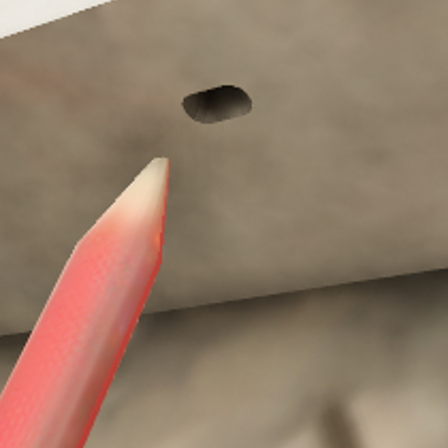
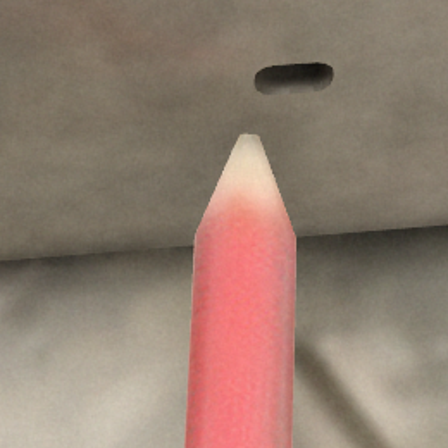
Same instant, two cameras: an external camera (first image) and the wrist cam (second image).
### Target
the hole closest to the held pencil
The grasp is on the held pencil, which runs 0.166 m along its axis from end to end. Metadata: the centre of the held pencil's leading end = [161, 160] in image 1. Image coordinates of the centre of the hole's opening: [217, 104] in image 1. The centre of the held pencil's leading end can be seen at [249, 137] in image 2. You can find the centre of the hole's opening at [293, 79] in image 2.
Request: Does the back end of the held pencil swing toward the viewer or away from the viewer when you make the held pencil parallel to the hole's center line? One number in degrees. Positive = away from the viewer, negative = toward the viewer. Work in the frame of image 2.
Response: -2
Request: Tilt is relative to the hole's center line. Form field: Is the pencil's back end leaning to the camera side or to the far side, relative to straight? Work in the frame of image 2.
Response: The back end leans 2° to the far side.
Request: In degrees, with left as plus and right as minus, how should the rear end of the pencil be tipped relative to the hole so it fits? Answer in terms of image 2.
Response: -8°
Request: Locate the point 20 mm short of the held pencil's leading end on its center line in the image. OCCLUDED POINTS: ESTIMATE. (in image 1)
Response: [100, 292]
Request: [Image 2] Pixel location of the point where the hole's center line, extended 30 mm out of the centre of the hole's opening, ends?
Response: [322, 277]
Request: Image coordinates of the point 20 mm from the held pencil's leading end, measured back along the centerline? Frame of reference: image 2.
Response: [244, 275]
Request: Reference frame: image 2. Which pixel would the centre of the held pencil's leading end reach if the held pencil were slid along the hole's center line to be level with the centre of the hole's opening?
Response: [242, 84]
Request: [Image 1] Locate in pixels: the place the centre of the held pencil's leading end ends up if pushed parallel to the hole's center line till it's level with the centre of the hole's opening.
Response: [179, 116]
